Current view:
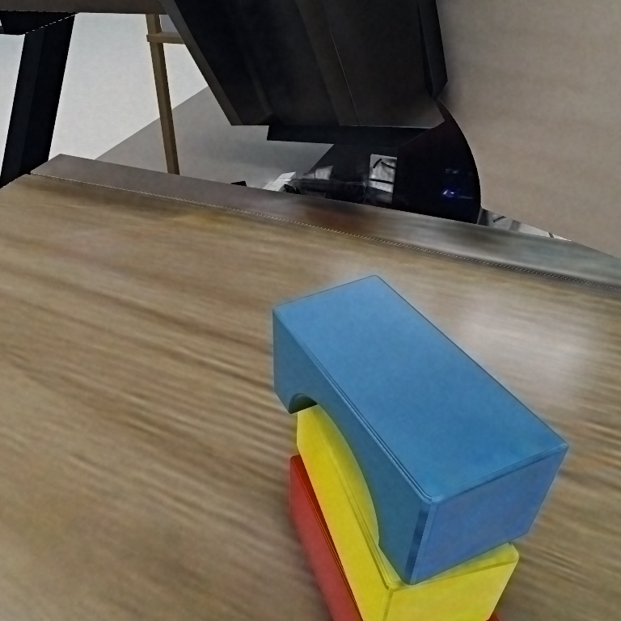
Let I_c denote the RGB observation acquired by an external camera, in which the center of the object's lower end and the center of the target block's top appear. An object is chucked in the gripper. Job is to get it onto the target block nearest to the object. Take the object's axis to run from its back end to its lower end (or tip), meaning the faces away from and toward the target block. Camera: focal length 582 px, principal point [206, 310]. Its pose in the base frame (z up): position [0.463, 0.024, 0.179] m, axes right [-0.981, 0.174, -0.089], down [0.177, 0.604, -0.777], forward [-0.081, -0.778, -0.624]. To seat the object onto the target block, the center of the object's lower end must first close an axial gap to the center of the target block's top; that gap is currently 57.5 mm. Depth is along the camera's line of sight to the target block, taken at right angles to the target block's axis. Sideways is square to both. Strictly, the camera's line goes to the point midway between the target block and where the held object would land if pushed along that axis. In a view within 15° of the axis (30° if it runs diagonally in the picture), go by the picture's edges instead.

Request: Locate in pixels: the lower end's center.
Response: [448, 119]

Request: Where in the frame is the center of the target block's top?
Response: [397, 364]

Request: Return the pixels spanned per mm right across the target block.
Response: 5.0

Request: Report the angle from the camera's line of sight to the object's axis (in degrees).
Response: 64°

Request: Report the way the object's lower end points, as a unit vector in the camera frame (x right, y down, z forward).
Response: [0.22, 0.73, 0.65]

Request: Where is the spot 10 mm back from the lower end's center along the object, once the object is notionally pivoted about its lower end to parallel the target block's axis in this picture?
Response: [461, 40]

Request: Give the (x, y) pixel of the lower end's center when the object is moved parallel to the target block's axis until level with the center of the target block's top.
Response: [398, 408]

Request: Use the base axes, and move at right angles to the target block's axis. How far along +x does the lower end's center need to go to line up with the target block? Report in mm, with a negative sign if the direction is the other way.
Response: -5.0

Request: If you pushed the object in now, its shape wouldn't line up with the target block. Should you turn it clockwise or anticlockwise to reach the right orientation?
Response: Turn it clockwise.

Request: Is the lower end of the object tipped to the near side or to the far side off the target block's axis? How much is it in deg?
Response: far side, 5°

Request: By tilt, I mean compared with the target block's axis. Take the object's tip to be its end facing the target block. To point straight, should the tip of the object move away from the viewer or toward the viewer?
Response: toward

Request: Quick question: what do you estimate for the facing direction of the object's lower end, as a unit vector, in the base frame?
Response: [-0.14, -0.03, -0.99]

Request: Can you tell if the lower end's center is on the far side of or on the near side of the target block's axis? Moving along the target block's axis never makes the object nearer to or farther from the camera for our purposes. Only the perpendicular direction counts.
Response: near side

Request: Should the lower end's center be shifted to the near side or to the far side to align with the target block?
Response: far side

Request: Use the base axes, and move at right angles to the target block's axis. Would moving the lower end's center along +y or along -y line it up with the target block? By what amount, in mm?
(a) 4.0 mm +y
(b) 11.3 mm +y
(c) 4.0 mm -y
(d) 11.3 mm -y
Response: d

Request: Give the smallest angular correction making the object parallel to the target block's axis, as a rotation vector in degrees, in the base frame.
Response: [1, -8, 0]
